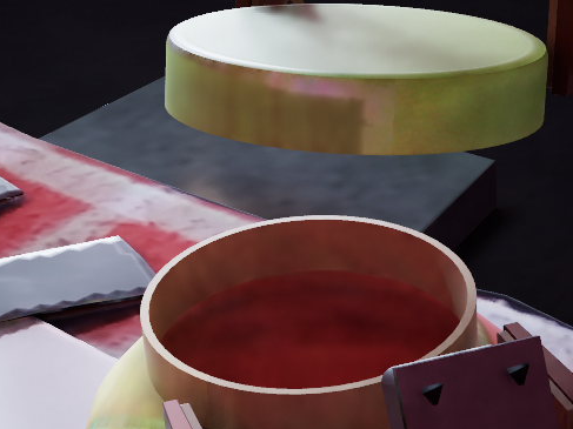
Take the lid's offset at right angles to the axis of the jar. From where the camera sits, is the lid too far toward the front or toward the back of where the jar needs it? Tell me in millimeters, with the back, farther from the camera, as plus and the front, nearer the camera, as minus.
+7 mm

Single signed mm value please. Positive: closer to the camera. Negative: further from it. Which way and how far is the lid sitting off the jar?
-7

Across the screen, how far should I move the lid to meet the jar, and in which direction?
13 mm to the left

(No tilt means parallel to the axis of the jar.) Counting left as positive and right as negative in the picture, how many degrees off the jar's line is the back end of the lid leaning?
-6°

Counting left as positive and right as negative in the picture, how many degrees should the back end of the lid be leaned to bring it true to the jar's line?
6°

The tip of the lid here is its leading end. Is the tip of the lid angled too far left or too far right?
Too far left

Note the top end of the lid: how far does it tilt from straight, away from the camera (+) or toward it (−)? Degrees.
13°

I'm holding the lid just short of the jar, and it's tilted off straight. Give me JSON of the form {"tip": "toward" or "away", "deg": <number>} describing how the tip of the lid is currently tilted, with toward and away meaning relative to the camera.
{"tip": "toward", "deg": 13}
